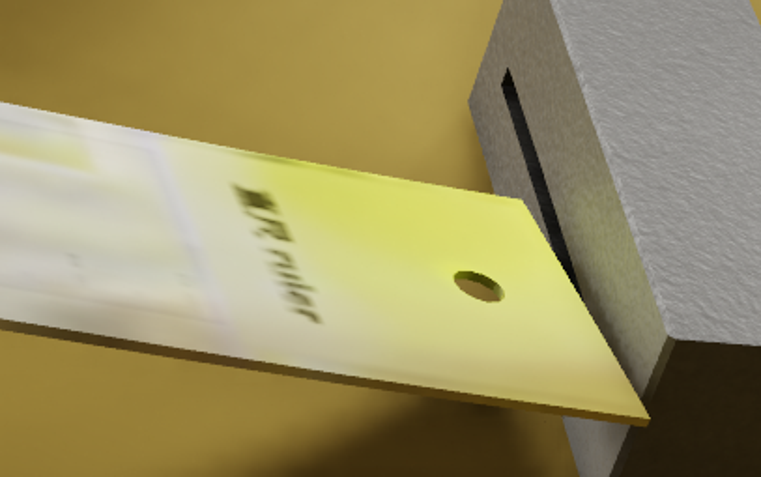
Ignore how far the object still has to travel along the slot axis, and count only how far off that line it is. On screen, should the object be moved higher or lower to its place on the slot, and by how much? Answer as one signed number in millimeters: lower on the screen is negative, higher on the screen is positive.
+11.1 mm

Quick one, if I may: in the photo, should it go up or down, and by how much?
Up, 11.1 mm

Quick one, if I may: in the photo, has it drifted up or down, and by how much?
Down, 11.1 mm

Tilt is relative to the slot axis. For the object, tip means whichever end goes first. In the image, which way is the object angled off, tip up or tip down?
Tip down

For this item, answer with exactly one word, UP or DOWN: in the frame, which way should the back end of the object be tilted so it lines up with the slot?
DOWN

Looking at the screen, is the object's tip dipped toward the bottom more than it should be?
Yes

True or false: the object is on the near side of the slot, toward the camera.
True

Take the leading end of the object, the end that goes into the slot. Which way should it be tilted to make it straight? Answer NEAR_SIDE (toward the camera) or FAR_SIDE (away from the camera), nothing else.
NEAR_SIDE

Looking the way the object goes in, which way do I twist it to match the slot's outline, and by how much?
Clockwise, 8.8°

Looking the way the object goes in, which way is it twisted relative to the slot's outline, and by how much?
Counterclockwise, 8.8°
